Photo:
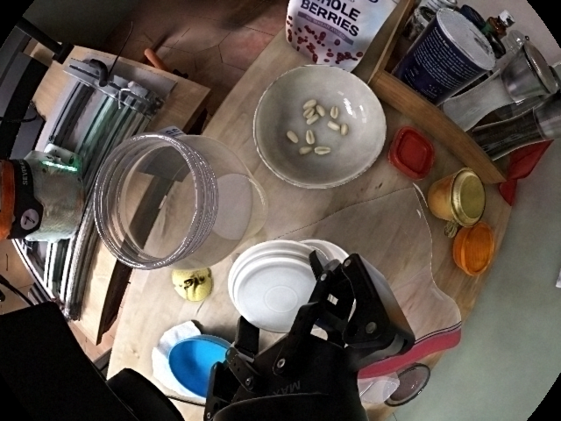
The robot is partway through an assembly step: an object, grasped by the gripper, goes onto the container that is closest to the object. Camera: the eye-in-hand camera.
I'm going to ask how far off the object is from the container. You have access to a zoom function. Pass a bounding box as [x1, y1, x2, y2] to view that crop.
[140, 110, 410, 380]
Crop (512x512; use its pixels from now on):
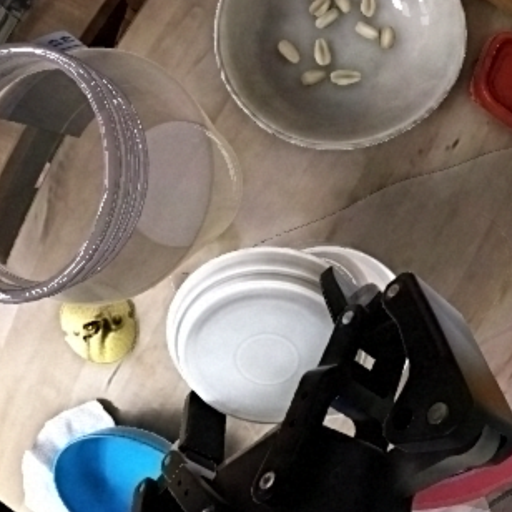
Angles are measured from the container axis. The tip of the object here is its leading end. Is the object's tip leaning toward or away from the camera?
It's leaning toward the camera.
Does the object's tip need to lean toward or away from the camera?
It needs to lean away from the camera.
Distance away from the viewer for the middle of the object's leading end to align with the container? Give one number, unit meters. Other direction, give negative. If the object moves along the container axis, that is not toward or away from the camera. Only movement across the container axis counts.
0.0063
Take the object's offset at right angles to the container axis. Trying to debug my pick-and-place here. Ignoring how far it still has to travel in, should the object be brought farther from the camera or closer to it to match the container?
Farther
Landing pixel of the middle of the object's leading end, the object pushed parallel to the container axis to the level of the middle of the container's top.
(269, 336)
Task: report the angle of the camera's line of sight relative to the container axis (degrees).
21
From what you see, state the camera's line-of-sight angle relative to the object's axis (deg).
33
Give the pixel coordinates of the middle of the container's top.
(326, 338)
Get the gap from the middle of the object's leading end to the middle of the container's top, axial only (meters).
0.0119
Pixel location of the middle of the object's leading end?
(269, 344)
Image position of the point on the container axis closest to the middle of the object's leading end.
(329, 346)
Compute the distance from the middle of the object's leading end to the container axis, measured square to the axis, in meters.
0.0284
